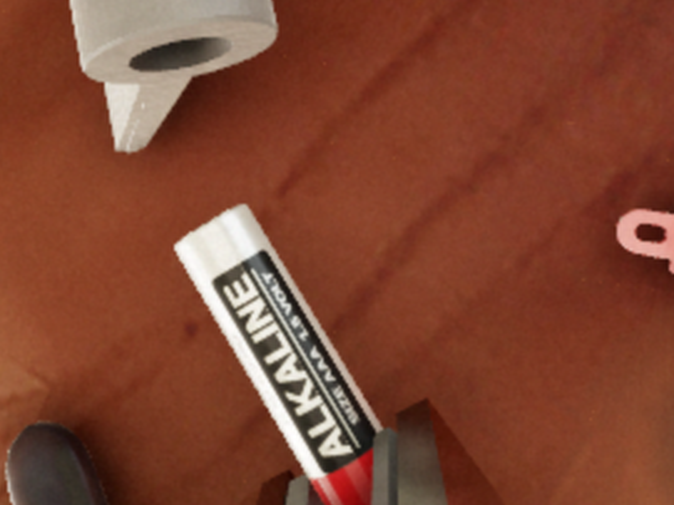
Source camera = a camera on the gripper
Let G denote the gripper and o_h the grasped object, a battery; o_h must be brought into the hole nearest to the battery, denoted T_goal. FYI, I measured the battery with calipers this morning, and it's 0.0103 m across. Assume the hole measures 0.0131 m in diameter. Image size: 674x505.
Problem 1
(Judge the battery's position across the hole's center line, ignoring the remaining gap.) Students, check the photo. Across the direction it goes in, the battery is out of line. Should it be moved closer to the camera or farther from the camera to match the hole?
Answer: Closer
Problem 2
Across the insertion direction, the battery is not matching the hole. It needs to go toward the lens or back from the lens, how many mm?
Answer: Toward the lens, 3 mm.
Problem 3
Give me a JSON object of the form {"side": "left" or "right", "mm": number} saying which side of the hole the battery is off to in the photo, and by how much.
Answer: {"side": "left", "mm": 1}
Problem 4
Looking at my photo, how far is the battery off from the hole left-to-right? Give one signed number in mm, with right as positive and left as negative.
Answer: -1 mm
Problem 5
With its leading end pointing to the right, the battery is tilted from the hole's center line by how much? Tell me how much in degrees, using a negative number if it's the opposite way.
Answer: -20
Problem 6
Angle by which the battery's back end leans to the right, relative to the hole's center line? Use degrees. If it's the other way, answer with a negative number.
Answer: +20
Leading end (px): (208, 223)
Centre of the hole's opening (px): (180, 55)
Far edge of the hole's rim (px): (183, 68)
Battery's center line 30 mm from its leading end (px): (341, 445)
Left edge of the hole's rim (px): (128, 65)
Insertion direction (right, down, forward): [-0.19, -0.97, 0.16]
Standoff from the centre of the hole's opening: 21 mm
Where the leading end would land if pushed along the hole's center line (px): (176, 62)
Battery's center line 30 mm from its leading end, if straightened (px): (258, 477)
